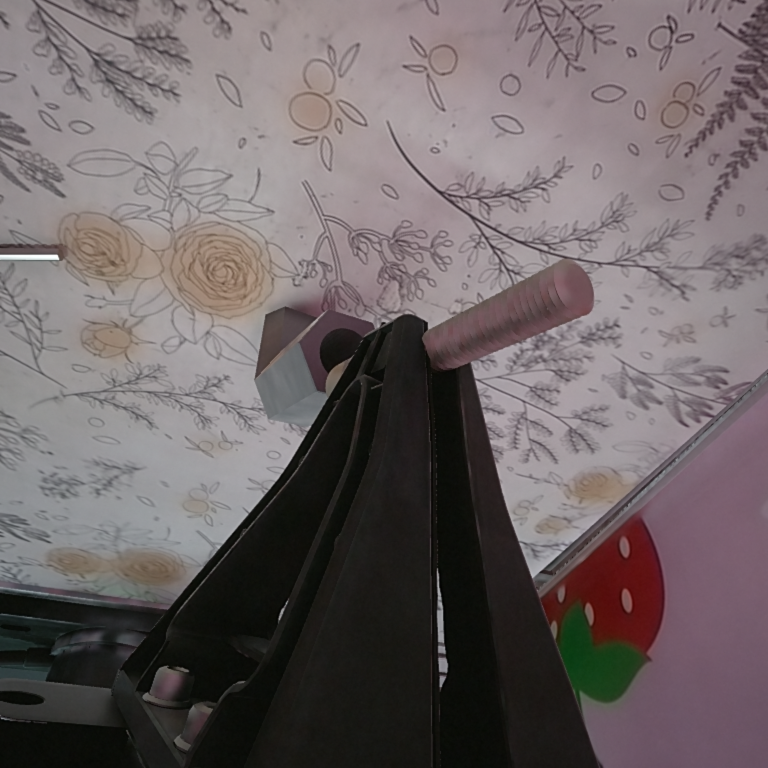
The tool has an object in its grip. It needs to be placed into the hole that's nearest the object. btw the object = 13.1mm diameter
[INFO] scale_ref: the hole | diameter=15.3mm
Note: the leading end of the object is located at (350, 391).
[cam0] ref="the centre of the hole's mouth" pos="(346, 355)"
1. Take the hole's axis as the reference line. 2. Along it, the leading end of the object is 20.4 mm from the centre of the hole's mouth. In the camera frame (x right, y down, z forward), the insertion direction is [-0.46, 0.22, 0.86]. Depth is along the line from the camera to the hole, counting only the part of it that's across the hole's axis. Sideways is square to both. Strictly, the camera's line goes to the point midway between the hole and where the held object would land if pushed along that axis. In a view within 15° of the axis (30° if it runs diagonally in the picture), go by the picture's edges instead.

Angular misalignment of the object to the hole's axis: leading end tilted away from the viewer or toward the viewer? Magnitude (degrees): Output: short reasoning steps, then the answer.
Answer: If it were straight, the object would be seen about 27° from end-on
It's seen about 33° from end-on
Its rear end leans 33 - 27 = 6° away from the viewer, so its leading end points toward the viewer
So: 6° toward
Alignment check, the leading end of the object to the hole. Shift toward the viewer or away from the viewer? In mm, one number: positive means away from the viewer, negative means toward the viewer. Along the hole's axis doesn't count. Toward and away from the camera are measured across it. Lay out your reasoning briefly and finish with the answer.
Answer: Leading end at (350, 391), hole at (346, 355)
Gap along the axis ≈ 20.4 mm
Pushed straight in, it lands at (318, 407)
Its miss has a component of 50.6 px toward the viewer
Scale that way ≈ 3.39 px/mm
Offset = 50.6 / 3.39 = 14.9 mm
So: +14.9
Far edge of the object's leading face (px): (370, 378)
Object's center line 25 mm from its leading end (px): (414, 361)
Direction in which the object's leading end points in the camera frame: [-0.54, 0.24, 0.81]
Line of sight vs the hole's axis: 29°
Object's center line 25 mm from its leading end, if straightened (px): (404, 364)
